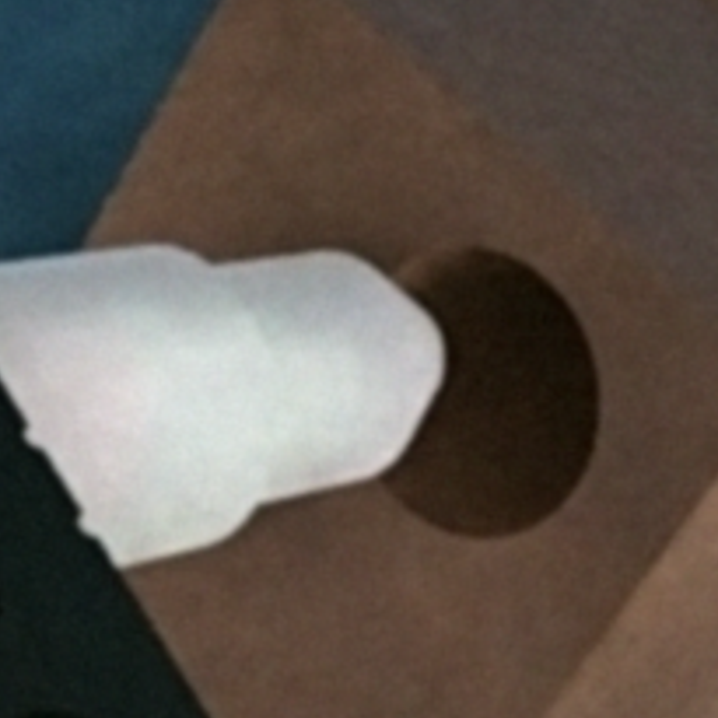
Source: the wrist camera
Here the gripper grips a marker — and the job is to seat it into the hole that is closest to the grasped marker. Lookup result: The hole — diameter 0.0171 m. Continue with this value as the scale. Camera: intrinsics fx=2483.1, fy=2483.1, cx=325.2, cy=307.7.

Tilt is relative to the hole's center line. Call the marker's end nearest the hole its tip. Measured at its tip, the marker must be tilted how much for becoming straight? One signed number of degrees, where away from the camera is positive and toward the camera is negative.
+8°
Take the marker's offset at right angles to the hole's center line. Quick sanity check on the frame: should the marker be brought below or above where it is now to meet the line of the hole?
Below
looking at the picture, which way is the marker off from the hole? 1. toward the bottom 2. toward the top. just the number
2
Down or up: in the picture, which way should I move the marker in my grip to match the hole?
down
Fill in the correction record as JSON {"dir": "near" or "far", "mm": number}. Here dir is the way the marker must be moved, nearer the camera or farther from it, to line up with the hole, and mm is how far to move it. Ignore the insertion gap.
{"dir": "near", "mm": 3}
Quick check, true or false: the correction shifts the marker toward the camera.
True
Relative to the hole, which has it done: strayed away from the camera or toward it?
away
